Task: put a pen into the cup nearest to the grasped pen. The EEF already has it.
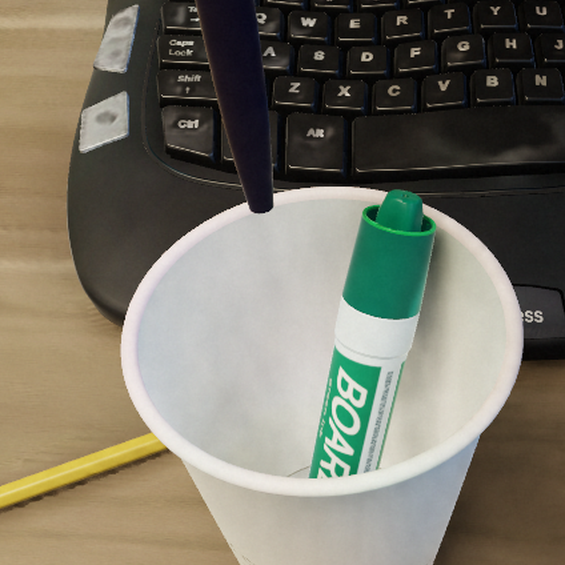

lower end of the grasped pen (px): (261, 206)
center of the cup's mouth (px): (320, 320)
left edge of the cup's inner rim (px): (134, 340)
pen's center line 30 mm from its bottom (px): (237, 69)
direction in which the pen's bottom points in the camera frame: [0.10, 0.67, 0.74]
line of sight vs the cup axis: 42 degrees
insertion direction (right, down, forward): [0.05, 0.59, 0.81]
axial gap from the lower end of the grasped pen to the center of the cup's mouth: 27 mm
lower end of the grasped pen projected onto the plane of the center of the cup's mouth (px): (274, 296)
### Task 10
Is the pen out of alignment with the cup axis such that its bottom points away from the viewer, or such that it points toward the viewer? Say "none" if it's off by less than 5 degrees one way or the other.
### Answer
toward
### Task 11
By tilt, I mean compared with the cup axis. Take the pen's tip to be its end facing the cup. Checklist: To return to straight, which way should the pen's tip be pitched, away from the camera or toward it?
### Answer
The tip should be pitched 6° away from the camera.
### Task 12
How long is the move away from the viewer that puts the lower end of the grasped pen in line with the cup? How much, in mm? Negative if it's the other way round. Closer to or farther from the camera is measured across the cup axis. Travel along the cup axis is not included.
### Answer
-9
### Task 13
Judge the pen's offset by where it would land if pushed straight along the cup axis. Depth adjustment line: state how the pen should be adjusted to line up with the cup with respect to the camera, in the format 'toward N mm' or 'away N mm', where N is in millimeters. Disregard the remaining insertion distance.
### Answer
toward 9 mm
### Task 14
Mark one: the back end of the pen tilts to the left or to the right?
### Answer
left
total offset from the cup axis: 13 mm
